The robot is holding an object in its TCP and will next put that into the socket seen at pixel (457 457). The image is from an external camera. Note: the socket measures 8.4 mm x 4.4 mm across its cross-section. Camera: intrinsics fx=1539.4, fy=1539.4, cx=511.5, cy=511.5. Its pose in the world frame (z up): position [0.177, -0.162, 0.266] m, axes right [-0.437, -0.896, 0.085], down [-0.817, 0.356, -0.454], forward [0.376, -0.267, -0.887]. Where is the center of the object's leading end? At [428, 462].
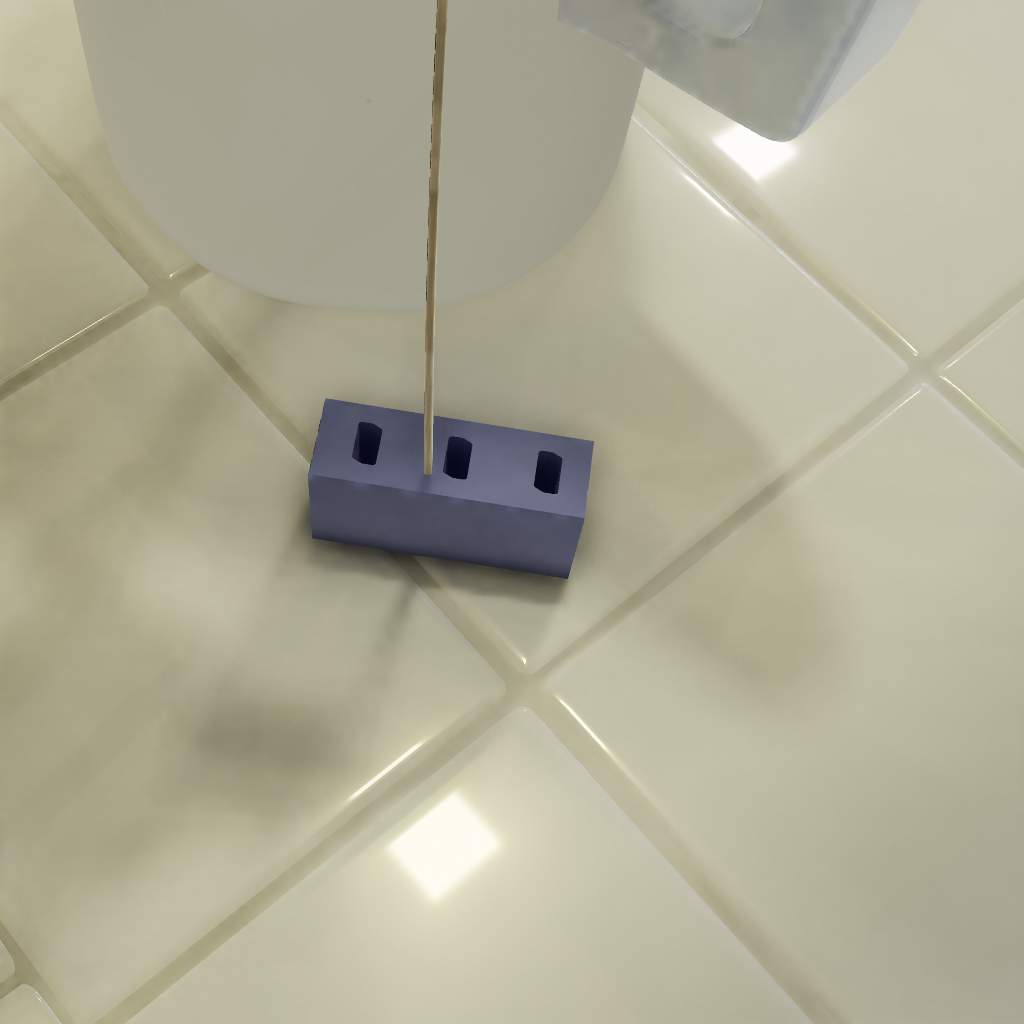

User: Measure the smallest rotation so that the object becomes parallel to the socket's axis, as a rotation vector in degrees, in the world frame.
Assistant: [0, -1, 0]

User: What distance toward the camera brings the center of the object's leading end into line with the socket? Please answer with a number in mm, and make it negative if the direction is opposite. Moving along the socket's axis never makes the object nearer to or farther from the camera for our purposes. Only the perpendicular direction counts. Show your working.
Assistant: Lower end at [428, 462], socket at [457, 457]
Gap along the axis ≈ 5.8 mm
Pushed straight in, it lands at [427, 478]
Its miss has a component of 23.7 px toward the camera
Scale that way ≈ 4.94 px/mm
Offset = 23.7 / 4.94 = 4.8 mm
Final answer: -4.8

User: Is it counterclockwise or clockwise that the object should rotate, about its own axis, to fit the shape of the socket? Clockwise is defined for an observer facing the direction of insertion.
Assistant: clockwise

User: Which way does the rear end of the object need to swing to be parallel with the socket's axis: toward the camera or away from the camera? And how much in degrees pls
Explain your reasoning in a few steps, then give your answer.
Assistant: If it were straight, the object would be seen about 29° from end-on
It's seen about 30° from end-on
Its rear end leans 30 - 29 = 1° away from the camera, so its lower end points toward the camera
Final answer: toward, 1 degree

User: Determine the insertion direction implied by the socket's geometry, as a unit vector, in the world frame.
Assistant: [0.00, 0.00, -1.00]

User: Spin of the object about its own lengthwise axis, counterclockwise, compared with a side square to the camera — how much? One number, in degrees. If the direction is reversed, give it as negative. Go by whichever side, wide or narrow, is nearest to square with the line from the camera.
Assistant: 0

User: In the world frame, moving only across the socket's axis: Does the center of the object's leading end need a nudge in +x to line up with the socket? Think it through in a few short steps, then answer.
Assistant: Move right ≈ 5.1 mm, along [-0.49, -0.87, 0.00]
Move away from the camera ≈ 4.8 mm, along [0.87, -0.49, 0.00]
x: 5.1 × -0.49 + 4.8 × 0.87 = 1.7 mm
Final answer: yes

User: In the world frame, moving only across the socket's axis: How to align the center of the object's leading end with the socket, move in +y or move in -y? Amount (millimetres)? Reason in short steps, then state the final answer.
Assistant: Move right ≈ 5.1 mm, along [-0.49, -0.87, 0.00]
Move away from the camera ≈ 4.8 mm, along [0.87, -0.49, 0.00]
y: 5.1 × -0.87 + 4.8 × -0.49 = -6.8 mm
Final answer: -y, 6.8 mm

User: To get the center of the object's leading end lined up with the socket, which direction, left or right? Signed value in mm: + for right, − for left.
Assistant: 5.1

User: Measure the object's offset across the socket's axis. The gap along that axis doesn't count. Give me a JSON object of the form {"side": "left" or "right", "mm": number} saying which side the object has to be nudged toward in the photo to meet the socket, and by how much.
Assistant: {"side": "right", "mm": 5.1}

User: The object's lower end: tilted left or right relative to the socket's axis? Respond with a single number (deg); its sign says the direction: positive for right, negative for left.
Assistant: 1

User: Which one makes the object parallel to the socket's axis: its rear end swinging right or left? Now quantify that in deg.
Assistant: right, 1 degree

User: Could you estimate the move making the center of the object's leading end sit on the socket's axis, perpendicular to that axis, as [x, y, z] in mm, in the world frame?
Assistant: [1.7, -6.8, 0.0]

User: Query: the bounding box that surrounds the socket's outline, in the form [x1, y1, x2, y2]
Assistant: [443, 436, 472, 479]

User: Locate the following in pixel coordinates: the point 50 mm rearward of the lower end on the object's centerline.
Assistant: [438, 290]

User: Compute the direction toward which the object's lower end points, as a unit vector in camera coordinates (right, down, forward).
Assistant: [-0.08, 0.47, 0.88]

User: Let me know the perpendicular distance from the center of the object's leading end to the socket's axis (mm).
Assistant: 7.0 mm
